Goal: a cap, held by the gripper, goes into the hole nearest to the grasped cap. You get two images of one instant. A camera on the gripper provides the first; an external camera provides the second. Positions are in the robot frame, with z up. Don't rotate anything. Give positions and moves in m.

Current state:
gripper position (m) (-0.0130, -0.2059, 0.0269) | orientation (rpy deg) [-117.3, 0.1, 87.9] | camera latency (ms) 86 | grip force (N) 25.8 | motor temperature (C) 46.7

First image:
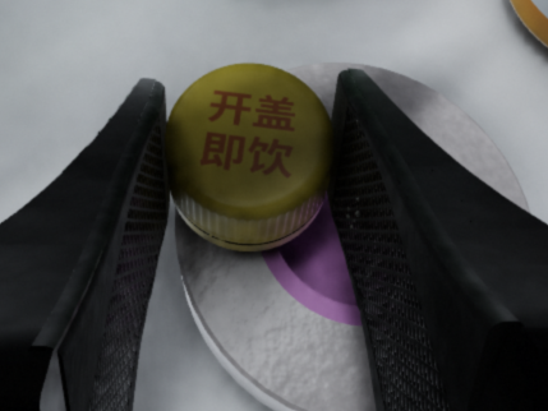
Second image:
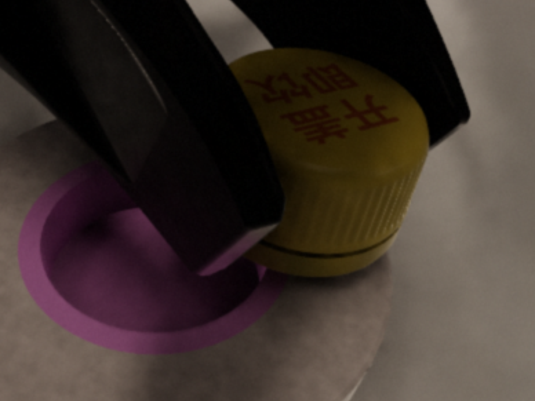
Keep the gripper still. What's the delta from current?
(0.0000, 0.0000, 0.0000)
